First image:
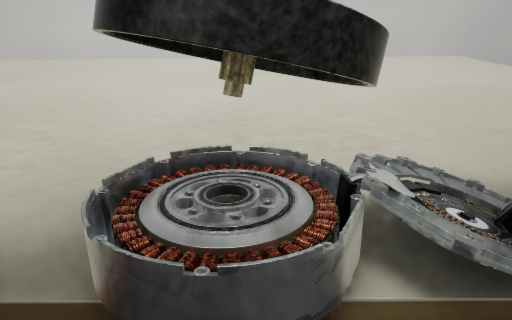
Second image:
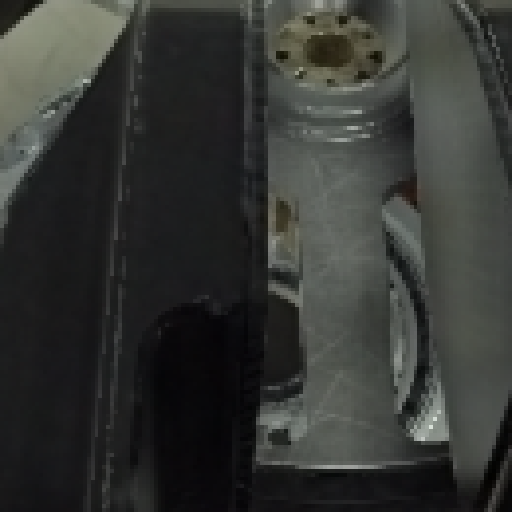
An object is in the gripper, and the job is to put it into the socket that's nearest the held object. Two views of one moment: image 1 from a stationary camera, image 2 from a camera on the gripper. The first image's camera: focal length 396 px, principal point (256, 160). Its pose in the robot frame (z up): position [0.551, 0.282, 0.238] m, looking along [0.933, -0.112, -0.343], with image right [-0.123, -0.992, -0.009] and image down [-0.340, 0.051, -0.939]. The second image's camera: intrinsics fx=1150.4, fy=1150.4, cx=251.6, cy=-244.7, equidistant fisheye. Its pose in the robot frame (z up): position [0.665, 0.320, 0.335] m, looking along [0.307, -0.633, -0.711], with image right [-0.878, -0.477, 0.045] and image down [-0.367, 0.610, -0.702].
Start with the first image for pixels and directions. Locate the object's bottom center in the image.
(232, 95)
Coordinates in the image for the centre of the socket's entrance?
(226, 193)
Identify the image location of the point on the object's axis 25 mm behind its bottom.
(246, 15)
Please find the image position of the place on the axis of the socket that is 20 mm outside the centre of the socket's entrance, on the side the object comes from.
(224, 139)
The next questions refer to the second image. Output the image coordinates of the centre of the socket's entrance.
(262, 333)
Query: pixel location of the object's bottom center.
(306, 235)
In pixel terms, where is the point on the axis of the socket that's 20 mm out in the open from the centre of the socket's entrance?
(270, 289)
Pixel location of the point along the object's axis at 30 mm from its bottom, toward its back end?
(328, 49)
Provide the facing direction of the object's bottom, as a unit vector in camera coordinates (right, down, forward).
[-0.03, 0.86, 0.51]
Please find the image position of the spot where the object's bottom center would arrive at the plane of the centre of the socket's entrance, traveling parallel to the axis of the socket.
(284, 323)
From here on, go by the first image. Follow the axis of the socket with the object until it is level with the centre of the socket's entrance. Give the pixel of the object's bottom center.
(235, 195)
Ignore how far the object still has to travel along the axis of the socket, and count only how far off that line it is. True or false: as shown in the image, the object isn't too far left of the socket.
True
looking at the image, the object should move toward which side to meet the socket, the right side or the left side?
the left side
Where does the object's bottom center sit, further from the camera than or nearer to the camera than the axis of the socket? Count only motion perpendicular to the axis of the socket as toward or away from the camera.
Nearer
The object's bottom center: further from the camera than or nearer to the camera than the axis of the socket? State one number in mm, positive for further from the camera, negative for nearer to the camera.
-2
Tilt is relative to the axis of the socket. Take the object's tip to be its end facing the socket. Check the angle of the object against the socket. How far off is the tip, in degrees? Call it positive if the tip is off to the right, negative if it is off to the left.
-12°
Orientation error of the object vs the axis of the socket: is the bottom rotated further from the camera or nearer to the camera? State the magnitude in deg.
Nearer, 8 degrees
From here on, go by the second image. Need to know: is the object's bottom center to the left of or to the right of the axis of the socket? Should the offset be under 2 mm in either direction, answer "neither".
Right
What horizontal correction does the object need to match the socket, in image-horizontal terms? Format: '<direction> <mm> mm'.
left 3 mm
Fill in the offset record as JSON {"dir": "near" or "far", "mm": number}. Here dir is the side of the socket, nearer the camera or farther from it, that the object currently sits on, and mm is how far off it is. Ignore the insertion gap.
{"dir": "far", "mm": 2}
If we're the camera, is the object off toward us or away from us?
away from us
